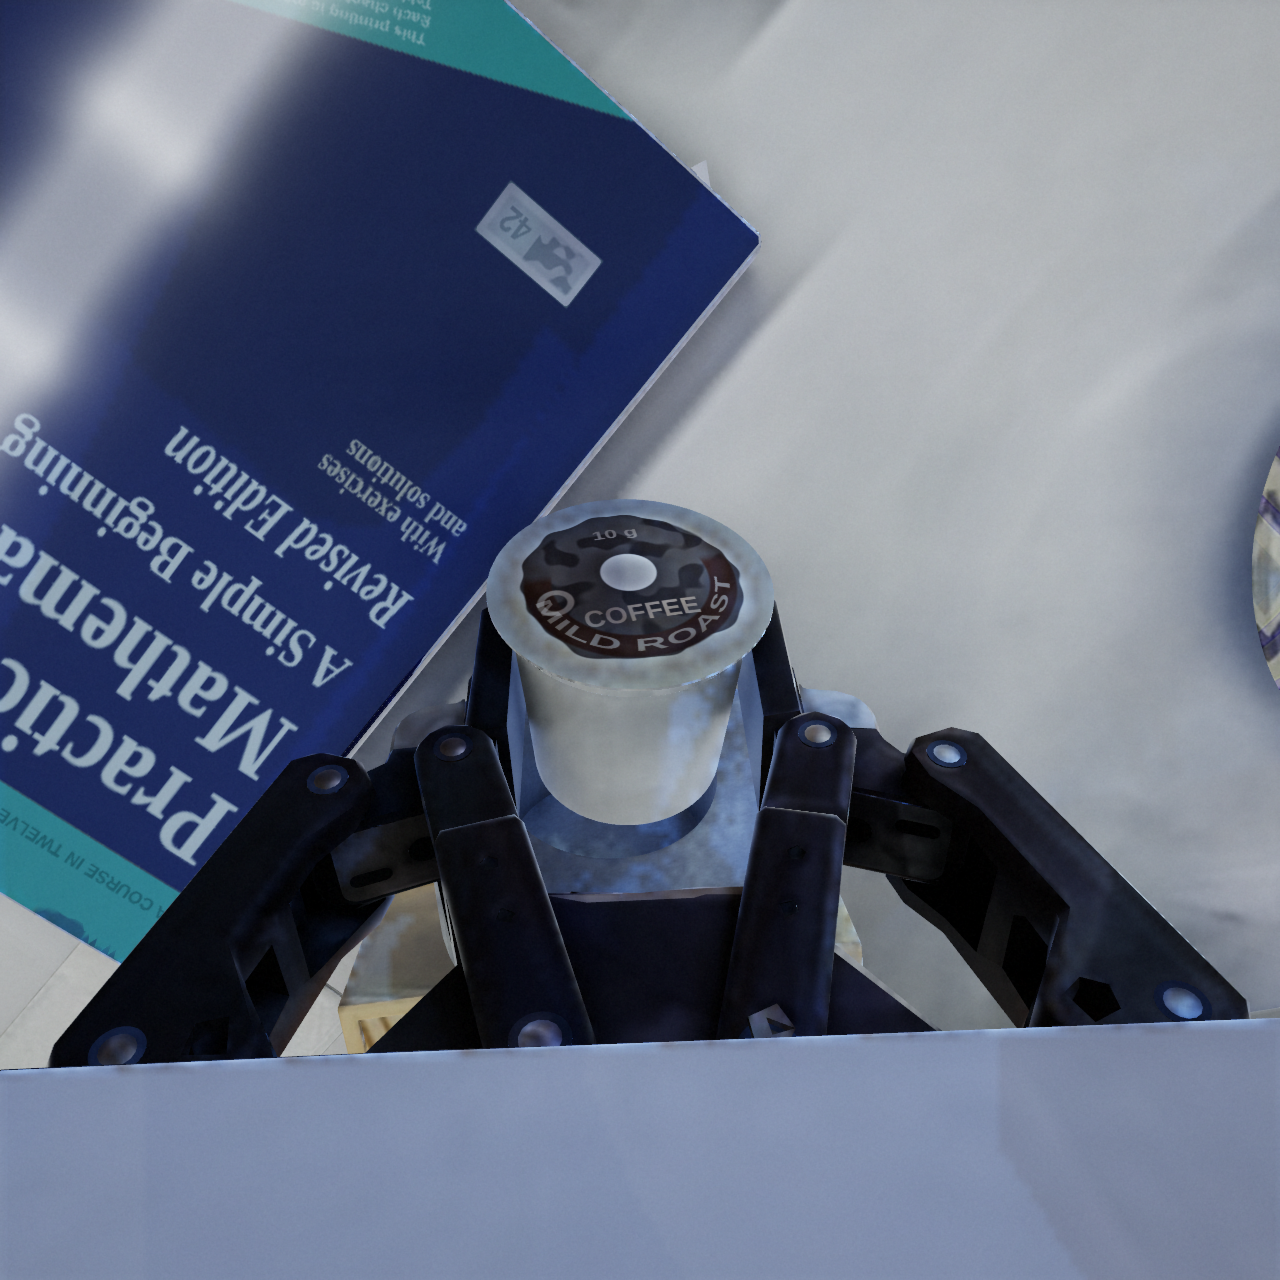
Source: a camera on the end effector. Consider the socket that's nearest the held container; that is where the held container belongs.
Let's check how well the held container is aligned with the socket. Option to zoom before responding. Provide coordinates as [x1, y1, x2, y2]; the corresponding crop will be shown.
[400, 440, 1070, 1110]
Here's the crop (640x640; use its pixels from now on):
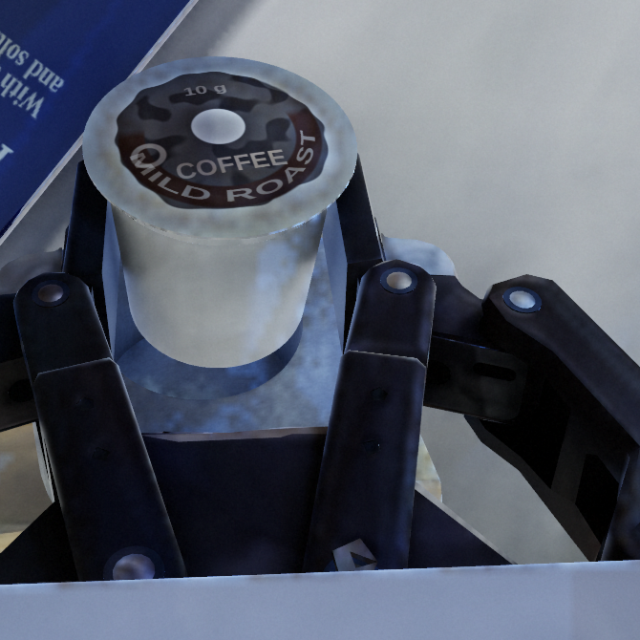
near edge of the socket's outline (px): [198, 399]
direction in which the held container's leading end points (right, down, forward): [-0.02, 0.72, 0.69]
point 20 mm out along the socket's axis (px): [200, 253]
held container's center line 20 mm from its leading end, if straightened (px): [218, 230]
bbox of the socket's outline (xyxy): [96, 246, 302, 399]
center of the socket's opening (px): [200, 317]

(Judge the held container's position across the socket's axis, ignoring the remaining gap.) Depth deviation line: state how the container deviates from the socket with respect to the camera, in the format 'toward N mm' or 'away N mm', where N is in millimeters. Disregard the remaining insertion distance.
toward 8 mm

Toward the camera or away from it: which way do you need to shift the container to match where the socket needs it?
Away

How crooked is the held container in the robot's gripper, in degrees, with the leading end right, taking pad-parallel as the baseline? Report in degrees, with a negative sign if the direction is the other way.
-2
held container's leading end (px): [216, 299]
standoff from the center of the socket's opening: 14 mm
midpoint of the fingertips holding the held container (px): [220, 188]
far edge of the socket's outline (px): [201, 246]
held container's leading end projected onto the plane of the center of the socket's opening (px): [215, 343]
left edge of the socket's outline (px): [96, 316]

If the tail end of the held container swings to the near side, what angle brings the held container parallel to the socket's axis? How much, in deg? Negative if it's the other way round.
-3

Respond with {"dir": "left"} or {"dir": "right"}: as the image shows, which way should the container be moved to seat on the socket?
{"dir": "left"}

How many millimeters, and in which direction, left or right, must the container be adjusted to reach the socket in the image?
4 mm, left
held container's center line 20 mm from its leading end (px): [218, 234]
